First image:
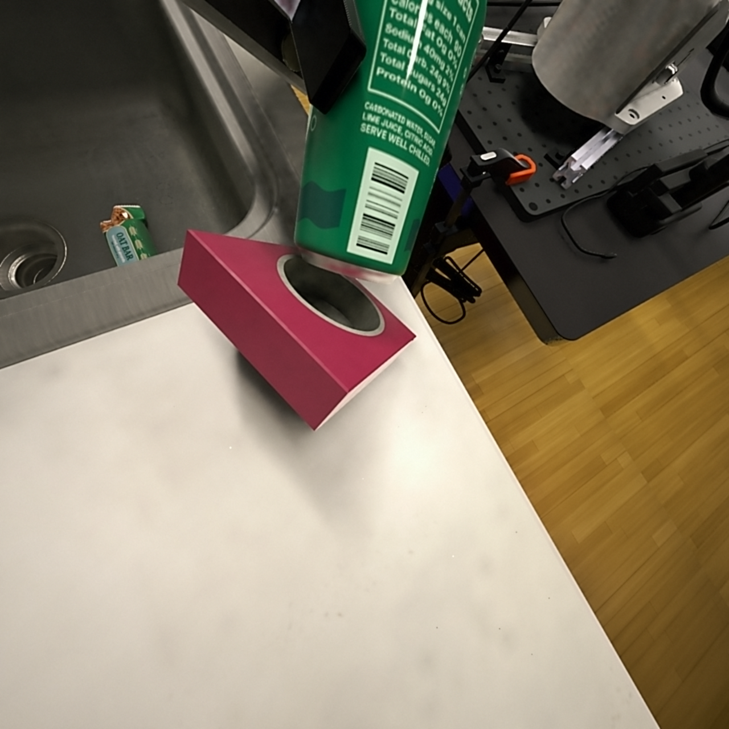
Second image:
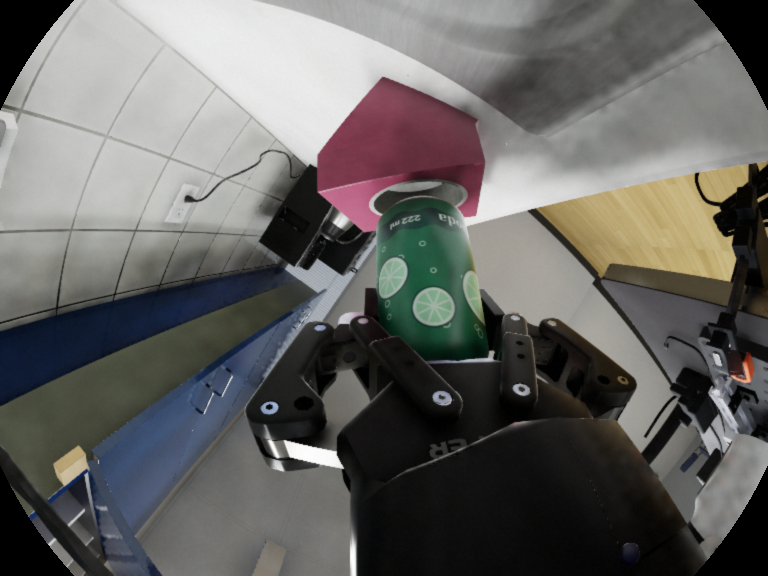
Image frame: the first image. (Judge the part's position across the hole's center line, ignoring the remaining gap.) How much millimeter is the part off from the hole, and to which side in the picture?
1 mm to the left
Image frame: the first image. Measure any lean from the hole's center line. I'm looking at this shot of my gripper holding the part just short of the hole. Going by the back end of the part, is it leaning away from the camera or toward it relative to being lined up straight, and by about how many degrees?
Away from the camera, 11°
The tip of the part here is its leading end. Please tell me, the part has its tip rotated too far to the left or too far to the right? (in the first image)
Too far to the right.
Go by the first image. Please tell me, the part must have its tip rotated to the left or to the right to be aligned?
To the left.
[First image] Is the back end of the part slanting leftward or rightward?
It slants leftward.
